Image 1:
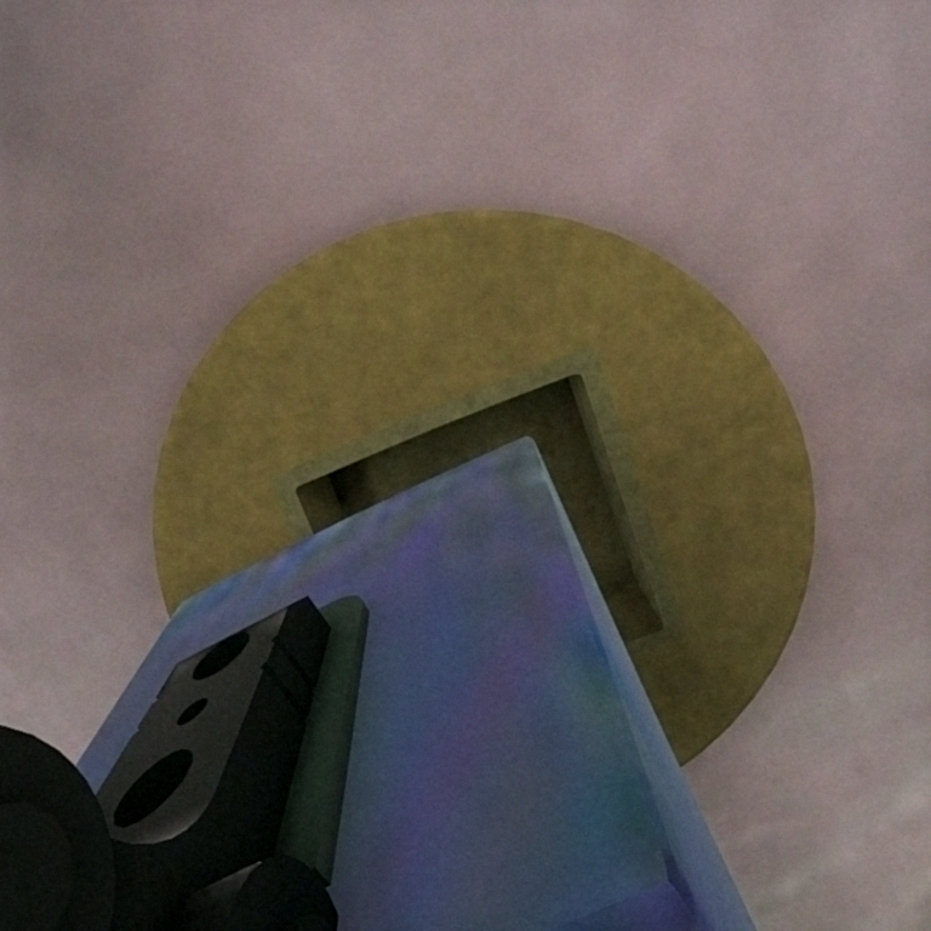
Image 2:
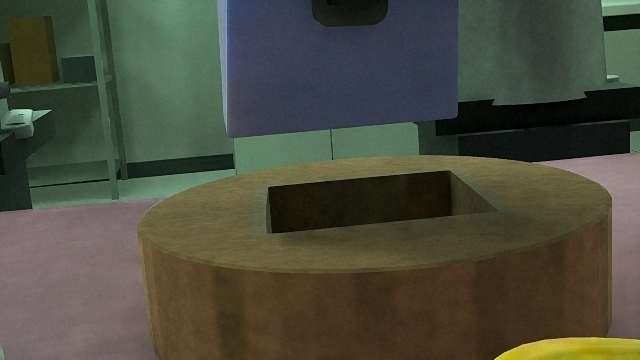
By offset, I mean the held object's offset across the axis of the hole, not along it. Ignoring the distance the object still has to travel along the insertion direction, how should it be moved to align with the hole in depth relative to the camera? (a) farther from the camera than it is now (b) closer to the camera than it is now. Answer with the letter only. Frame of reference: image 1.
b
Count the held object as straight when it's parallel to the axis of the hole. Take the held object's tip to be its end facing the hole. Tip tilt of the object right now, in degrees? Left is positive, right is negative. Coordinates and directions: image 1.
+3°
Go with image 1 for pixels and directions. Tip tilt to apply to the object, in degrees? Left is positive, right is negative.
-3°
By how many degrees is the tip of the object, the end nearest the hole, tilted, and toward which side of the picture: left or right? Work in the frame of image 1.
3° to the left
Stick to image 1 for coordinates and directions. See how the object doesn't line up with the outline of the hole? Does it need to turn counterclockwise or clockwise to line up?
clockwise
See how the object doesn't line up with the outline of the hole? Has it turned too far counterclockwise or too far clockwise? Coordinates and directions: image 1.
counterclockwise
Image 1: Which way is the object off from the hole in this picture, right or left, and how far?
Left, 10.8 mm
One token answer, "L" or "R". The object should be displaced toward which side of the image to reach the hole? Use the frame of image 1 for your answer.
R
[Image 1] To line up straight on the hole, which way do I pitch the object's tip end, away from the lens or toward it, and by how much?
Away from the lens, 5°
